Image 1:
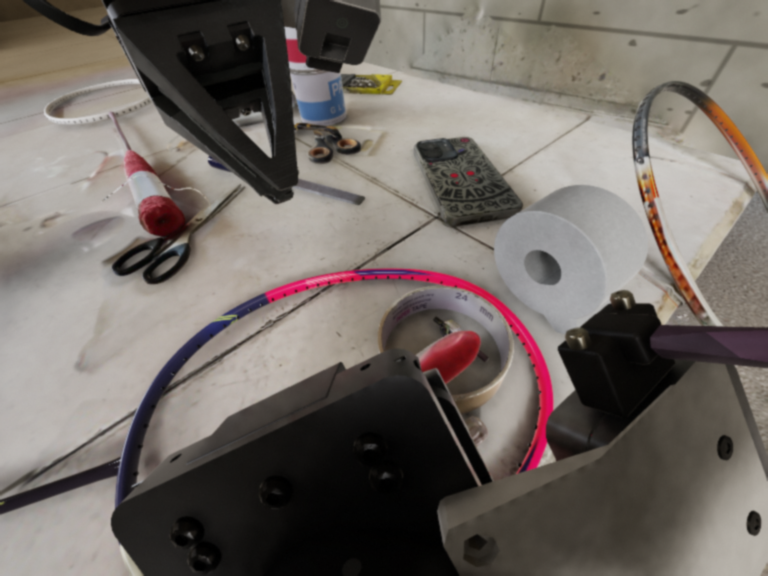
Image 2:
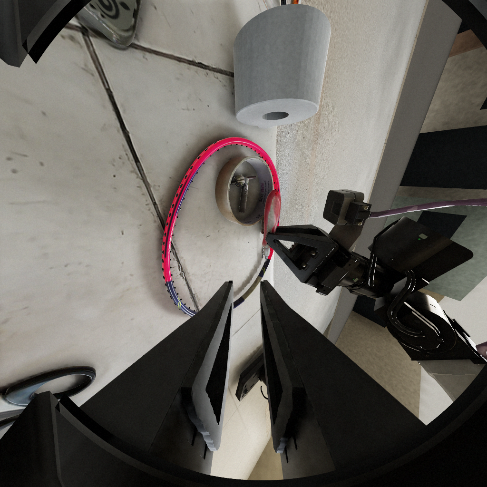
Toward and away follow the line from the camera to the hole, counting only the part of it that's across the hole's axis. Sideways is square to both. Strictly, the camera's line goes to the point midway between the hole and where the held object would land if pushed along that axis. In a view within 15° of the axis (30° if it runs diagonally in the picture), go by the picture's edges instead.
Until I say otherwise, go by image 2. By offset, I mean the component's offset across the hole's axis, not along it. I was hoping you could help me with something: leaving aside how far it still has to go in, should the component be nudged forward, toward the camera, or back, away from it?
forward

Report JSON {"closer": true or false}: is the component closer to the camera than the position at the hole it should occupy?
{"closer": false}

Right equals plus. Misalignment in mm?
5.0 mm

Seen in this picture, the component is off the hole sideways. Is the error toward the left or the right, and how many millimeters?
Toward the right, 5.0 mm

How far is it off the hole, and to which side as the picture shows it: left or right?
5.0 mm to the right

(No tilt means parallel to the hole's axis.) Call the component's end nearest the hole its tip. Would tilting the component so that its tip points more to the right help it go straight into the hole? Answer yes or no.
no

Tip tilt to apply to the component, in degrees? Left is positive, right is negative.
+3°

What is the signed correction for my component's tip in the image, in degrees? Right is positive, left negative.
-3°
